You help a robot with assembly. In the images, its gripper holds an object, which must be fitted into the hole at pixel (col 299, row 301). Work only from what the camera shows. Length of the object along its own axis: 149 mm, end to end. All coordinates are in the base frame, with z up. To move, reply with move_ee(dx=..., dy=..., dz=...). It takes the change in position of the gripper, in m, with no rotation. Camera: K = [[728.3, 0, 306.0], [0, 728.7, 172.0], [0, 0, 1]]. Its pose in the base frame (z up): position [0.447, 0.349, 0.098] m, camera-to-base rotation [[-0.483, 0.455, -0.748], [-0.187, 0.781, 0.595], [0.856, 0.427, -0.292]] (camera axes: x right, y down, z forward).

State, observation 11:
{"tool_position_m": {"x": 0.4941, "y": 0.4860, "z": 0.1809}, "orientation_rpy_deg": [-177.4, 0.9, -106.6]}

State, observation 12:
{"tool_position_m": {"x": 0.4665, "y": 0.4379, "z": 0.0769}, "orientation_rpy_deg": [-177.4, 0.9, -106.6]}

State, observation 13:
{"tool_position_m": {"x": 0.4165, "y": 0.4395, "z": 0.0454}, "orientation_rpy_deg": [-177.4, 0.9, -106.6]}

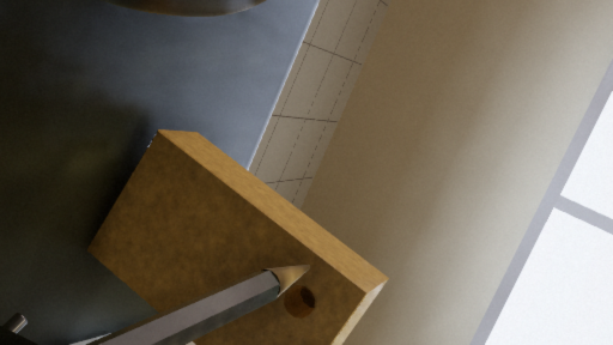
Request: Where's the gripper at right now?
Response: {"x": 0.4165, "y": 0.4395, "z": 0.0454}

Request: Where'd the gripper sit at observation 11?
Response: {"x": 0.4941, "y": 0.4860, "z": 0.1809}

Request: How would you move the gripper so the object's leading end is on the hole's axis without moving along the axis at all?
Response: move_ee(dx=0.0053, dy=0.0096, dz=-0.0004)
